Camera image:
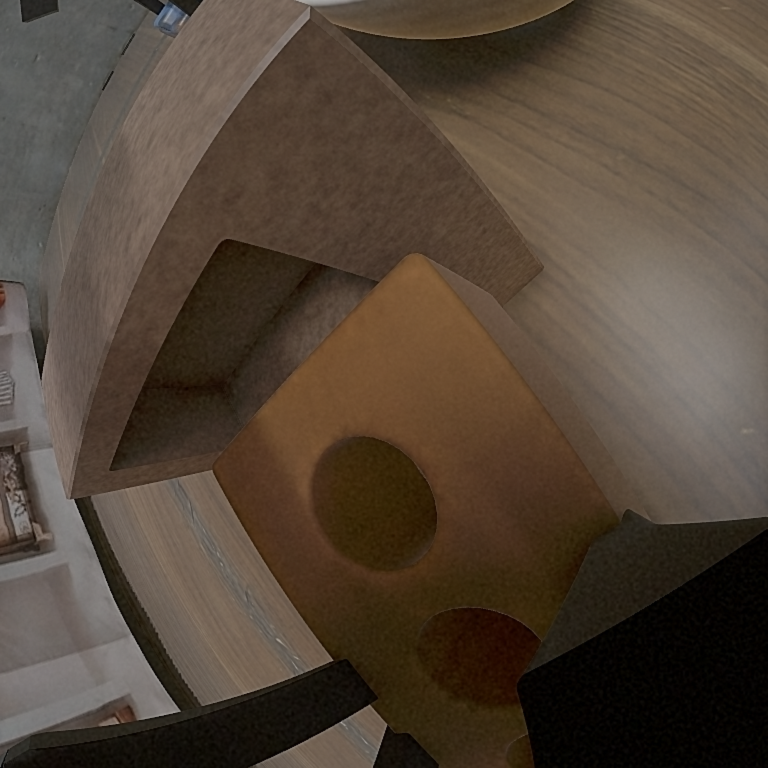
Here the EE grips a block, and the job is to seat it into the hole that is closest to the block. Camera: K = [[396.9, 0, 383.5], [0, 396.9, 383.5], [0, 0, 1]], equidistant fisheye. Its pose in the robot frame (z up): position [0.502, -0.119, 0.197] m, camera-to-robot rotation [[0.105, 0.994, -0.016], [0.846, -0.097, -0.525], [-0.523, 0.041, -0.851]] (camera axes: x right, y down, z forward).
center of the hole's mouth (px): x=241, y=381
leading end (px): x=352, y=372
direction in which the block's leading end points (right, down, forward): [-0.56, -0.80, 0.23]
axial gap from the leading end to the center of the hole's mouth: 8.5 mm
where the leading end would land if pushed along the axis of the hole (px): x=330, y=338
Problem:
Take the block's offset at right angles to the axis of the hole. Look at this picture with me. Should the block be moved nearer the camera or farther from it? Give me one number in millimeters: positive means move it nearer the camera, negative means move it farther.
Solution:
+3.3 mm
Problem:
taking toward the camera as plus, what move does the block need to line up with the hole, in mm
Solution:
+3.3 mm
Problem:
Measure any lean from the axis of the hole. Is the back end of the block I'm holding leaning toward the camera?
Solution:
No.
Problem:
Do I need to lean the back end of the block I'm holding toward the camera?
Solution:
Yes.
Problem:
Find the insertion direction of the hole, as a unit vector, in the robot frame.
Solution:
[-0.85, -0.53, 0.00]
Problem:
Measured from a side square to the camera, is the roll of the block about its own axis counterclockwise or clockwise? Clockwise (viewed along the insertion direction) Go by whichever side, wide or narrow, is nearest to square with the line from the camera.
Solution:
counterclockwise
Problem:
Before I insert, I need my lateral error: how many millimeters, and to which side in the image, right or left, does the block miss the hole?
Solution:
18.9 mm, right
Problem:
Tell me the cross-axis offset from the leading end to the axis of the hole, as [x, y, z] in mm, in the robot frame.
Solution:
[6.8, -10.9, 14.2]
